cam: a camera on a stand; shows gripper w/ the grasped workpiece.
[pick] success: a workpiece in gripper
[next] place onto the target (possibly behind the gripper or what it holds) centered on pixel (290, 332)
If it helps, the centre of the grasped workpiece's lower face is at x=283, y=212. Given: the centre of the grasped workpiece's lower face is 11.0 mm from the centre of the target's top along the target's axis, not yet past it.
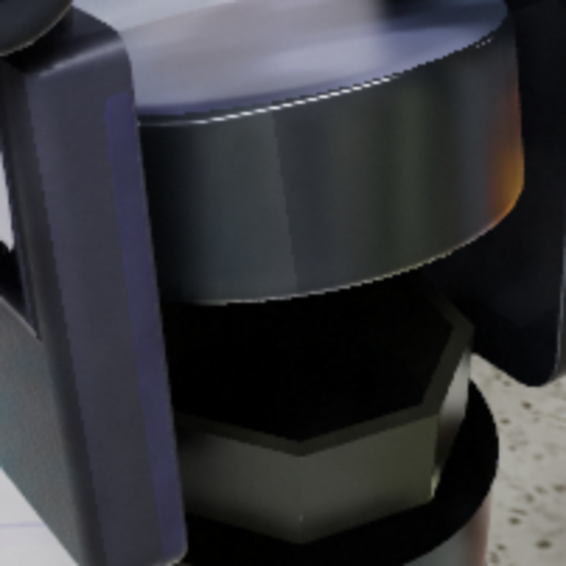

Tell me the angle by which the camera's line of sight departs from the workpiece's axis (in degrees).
70.6

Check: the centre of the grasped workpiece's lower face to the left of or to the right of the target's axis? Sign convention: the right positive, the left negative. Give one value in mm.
-0.4

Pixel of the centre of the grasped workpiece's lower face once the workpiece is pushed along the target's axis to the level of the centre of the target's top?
x=284, y=335

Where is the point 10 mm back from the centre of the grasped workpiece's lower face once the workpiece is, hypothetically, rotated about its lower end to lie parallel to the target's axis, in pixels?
x=283, y=83

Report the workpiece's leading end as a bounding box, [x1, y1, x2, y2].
[58, 138, 524, 309]

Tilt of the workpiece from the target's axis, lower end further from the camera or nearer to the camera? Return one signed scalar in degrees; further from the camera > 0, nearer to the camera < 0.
-13.3

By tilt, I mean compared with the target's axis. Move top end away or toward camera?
toward

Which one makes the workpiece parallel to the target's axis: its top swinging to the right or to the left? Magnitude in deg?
7.5° right

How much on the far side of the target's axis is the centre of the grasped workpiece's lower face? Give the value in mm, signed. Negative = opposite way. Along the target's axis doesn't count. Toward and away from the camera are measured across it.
-0.3

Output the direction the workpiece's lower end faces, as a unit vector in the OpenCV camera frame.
[0.18, 0.90, 0.40]

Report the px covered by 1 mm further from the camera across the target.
8.1

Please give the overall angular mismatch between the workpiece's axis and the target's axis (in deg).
15.2
